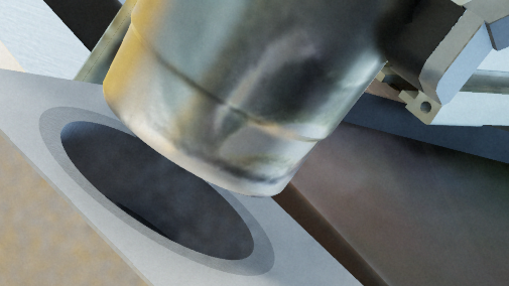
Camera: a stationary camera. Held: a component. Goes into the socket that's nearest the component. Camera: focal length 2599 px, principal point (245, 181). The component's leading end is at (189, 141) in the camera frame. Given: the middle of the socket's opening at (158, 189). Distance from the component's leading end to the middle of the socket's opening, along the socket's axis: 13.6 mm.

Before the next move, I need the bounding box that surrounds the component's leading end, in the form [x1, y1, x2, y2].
[99, 83, 277, 201]
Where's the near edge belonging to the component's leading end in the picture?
(173, 164)
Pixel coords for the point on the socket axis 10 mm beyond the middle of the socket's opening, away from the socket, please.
(181, 154)
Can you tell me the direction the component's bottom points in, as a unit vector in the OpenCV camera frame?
[-0.51, 0.82, 0.26]
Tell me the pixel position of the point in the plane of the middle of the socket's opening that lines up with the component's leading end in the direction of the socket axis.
(158, 188)
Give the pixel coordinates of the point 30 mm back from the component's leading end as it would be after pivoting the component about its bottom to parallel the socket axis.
(259, 35)
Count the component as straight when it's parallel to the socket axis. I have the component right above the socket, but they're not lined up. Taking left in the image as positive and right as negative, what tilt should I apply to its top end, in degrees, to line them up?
-2°
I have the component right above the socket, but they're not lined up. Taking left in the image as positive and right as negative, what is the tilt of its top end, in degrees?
2°
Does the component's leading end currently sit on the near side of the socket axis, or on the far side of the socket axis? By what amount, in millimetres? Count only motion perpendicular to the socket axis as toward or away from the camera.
Far side, 0.5 mm
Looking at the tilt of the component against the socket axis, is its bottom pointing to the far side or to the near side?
Near side
